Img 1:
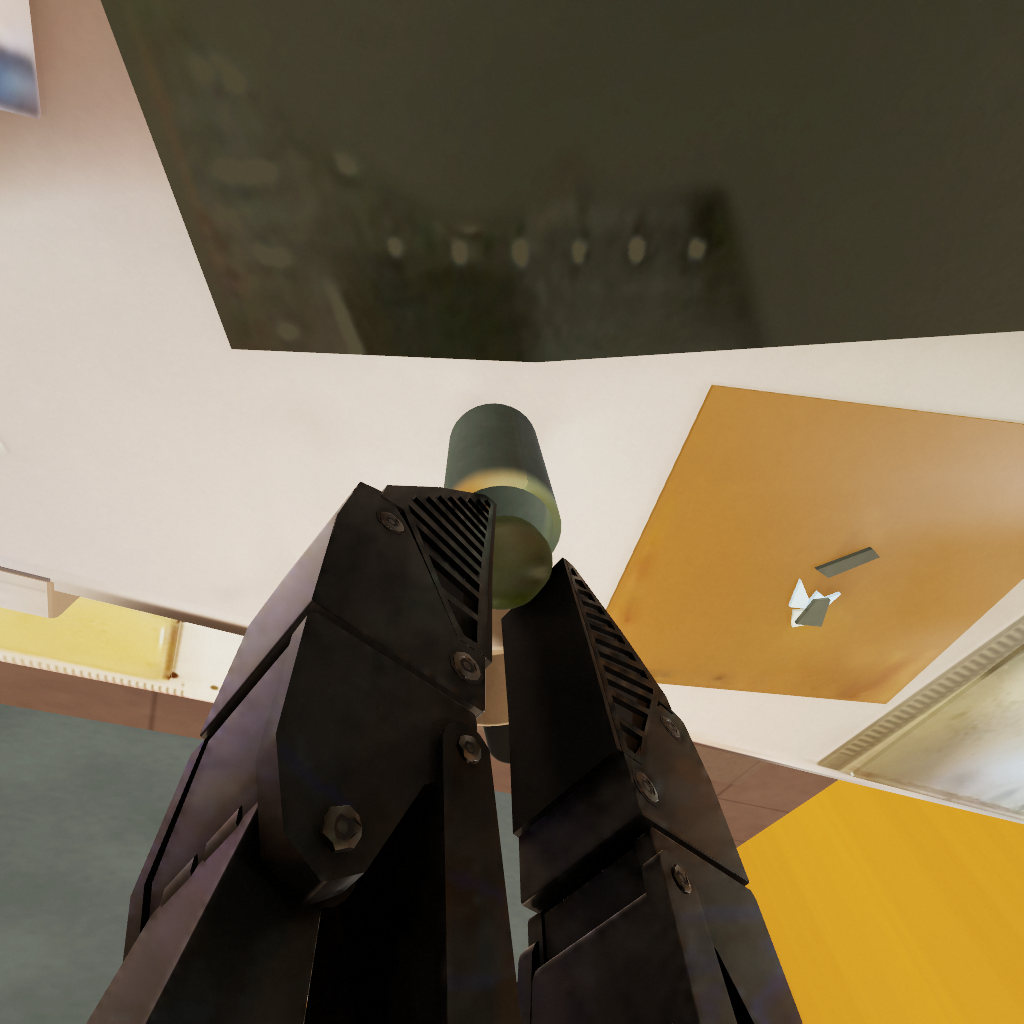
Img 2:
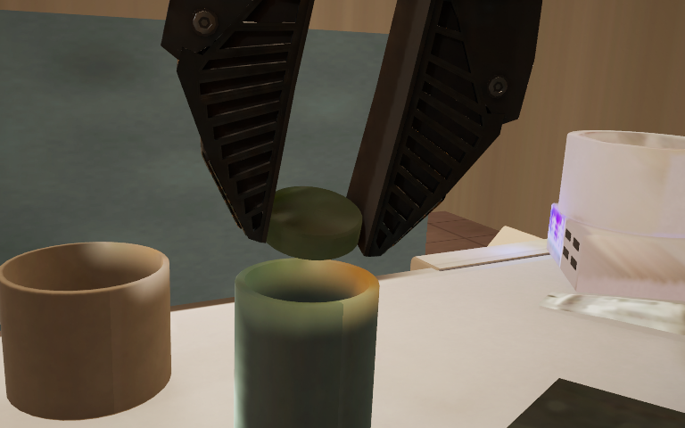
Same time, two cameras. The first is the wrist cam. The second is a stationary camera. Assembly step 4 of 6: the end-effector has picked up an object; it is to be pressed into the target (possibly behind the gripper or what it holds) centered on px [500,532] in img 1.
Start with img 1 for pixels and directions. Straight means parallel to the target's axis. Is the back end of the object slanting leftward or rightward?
It slants rightward.
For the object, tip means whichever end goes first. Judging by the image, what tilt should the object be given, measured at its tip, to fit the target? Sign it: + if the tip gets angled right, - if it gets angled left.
10°
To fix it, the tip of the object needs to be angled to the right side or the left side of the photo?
It needs to be angled to the right side.
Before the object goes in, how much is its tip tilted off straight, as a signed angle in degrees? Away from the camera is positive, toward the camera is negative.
+14°
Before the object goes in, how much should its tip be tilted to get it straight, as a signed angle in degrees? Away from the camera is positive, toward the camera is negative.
-14°
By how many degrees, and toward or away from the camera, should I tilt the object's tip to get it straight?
14 degrees, toward the camera.
